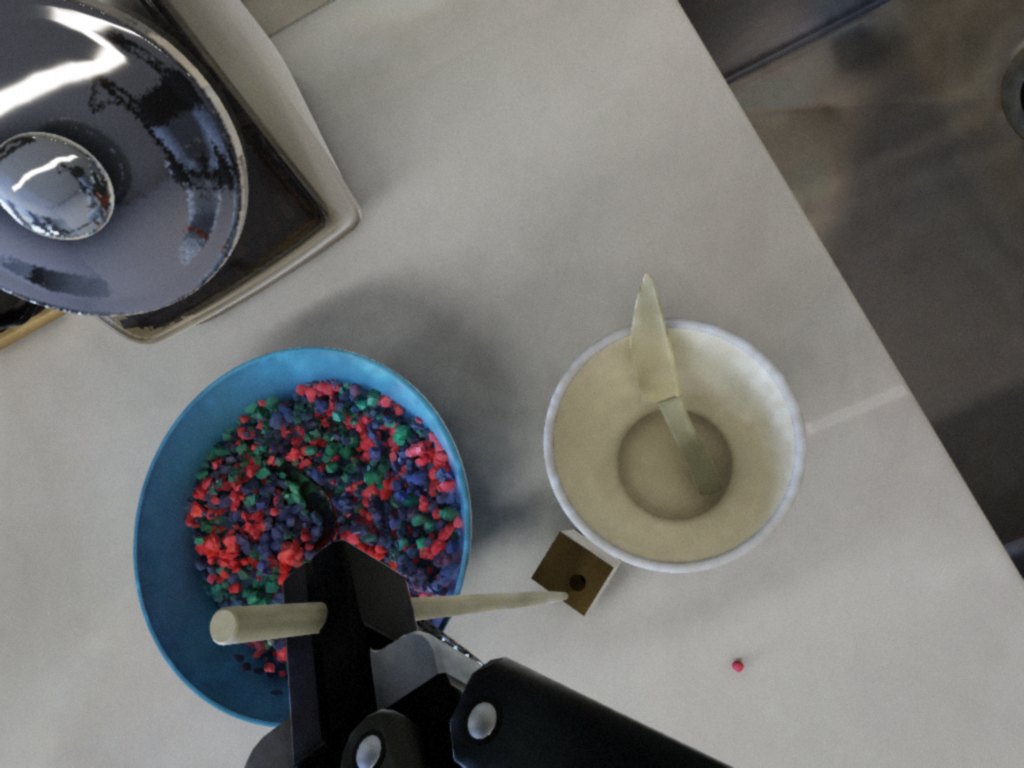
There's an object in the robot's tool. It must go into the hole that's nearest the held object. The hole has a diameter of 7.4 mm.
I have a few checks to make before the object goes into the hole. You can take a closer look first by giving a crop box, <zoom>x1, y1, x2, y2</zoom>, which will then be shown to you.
<zoom>510, 570, 610, 670</zoom>
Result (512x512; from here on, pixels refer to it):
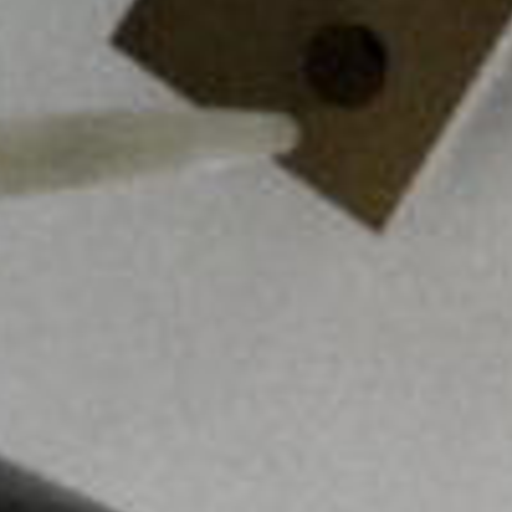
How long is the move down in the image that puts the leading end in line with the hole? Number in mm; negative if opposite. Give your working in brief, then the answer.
Leading end at (281,132), hole at (346,65)
Gap along the axis ≈ 3.3 mm
Pushed straight in, it lands at (287,128)
Its miss has a component of 64.4 px down in the image
Scale that way ≈ 11.87 px/mm
Offset = 64.4 / 11.87 = 5.4 mm
Answer: -5.4
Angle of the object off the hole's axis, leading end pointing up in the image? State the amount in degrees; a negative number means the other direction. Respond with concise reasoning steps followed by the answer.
Leading end at (281,132)
50 mm back along its center line: (129,145)
If it were straight, that would be at (169,211)
The difference has a component of 63.7 px up in the image
At about 14.31 px/mm, that's 63.7 / 14.31 = 4.5 mm
Its back end leans asin(4.5 / 50) = 5° that way, so its leading end points down in the image
Answer: -5
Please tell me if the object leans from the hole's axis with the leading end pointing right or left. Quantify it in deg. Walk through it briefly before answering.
Leading end at (281,132)
50 mm back along its center line: (129,145)
If it were straight, that would be at (169,211)
The difference has a component of 40.1 px left
At about 13.43 px/mm, that's 40.1 / 13.43 = 3.0 mm
Its back end leans asin(3.0 / 50) = 3° that way, so its leading end points right
Answer: 3° right
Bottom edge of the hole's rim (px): (346,109)
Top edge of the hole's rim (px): (345,21)
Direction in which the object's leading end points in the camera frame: [0.30, 0.27, 0.92]
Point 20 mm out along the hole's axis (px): (310,88)
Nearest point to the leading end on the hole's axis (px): (340,69)
